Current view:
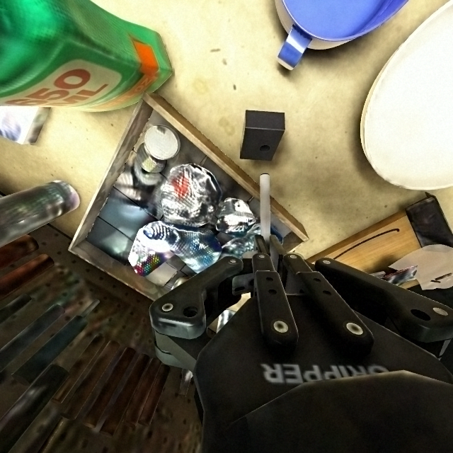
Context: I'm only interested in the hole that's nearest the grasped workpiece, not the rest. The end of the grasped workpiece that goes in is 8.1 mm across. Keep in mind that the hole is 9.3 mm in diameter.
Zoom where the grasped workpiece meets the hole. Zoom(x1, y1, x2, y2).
zoom(210, 110, 320, 220)
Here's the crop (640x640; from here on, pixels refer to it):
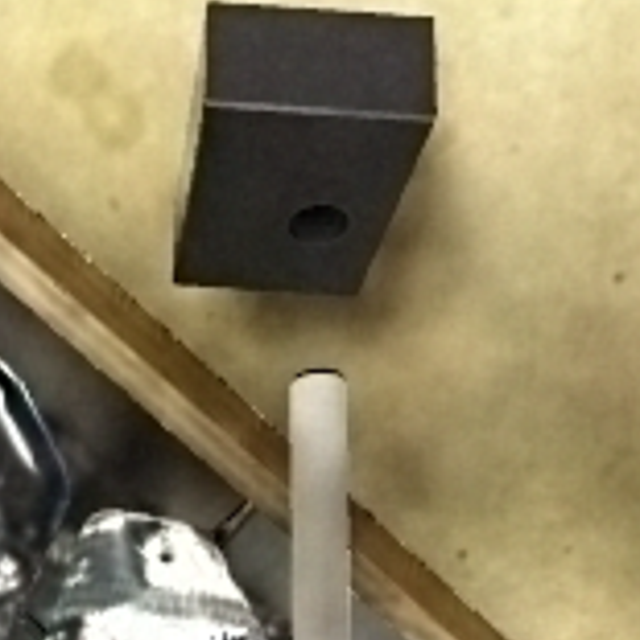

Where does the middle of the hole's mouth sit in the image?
[318, 224]

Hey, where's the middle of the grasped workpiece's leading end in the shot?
[318, 377]

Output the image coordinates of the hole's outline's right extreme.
[349, 222]

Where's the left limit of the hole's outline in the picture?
[288, 227]

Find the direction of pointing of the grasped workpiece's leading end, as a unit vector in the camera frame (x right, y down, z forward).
[0.02, -0.99, 0.14]

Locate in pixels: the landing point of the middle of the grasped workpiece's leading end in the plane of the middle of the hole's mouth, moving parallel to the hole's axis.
[317, 216]

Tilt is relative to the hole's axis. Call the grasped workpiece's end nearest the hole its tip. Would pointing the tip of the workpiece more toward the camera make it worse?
Yes

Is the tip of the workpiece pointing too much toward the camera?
Yes
